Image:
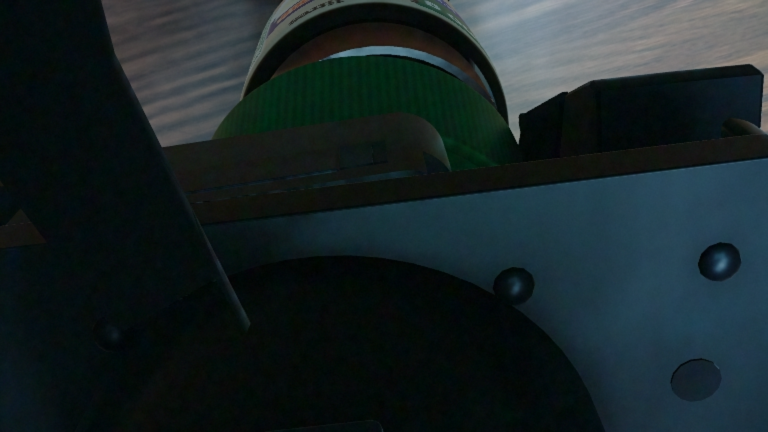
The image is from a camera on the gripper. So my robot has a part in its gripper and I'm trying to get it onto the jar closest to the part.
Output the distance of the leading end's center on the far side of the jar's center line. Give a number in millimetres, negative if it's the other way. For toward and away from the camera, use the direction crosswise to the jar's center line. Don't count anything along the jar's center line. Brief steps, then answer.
Leading end at (363, 200), jar at (380, 177)
Gap along the axis ≈ 10.0 mm
Pushed straight on, it lands at (361, 181)
Its miss has a component of 1.3 px farther from the camera
Scale that way ≈ 4.16 px/mm
Offset = 1.3 / 4.16 = 0.3 mm
Answer: 0.3
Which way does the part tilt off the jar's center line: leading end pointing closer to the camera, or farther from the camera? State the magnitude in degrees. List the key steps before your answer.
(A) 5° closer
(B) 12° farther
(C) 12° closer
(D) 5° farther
Leading end at (363, 200)
10 mm back along its center line: (364, 231)
If it were straight, that would be at (365, 222)
The difference has a component of 9.5 px farther from the camera
At about 4.47 px/mm, that's 9.5 / 4.47 = 2.1 mm
Its back end leans asin(2.1 / 10) = 12° that way, so its leading end points closer to the camera
Answer: C
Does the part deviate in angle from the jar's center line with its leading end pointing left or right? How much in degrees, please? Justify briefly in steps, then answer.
Leading end at (363, 200)
10 mm back along its center line: (364, 231)
If it were straight, that would be at (365, 222)
The difference has a component of 2.0 px left
At about 5.02 px/mm, that's 2.0 / 5.02 = 0.4 mm
Its back end leans asin(0.4 / 10) = 2° that way, so its leading end points right
Answer: Right, 2°
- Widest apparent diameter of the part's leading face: 326 px
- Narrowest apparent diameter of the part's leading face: 258 px
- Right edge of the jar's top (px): (514, 161)
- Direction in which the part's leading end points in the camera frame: [-0.05, -0.62, 0.78]
